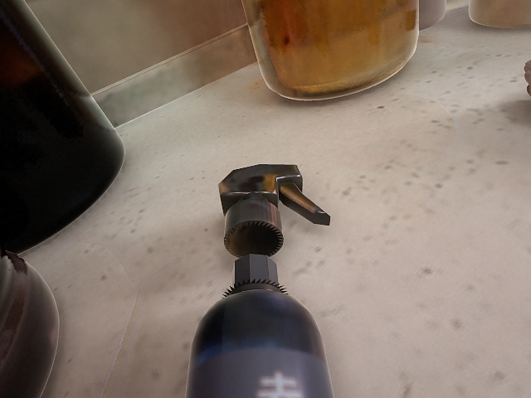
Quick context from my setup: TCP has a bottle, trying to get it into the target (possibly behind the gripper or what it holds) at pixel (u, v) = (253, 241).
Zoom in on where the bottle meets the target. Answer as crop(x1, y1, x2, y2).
crop(90, 128, 360, 398)
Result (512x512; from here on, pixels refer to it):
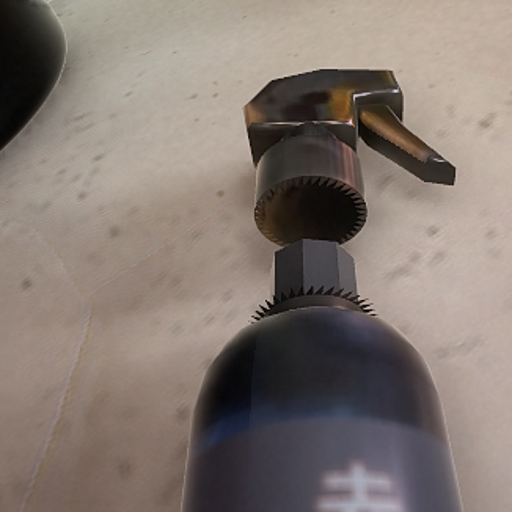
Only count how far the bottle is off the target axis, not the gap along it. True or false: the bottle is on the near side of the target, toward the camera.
False
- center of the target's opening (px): [310, 216]
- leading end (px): [311, 265]
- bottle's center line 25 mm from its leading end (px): [315, 360]
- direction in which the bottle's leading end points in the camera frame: [-0.06, -0.65, 0.75]
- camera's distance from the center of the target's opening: 16.1 cm
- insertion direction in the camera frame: [-0.05, -0.66, 0.75]
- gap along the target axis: 14 mm
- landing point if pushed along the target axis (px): [310, 220]
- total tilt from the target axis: 1 degree
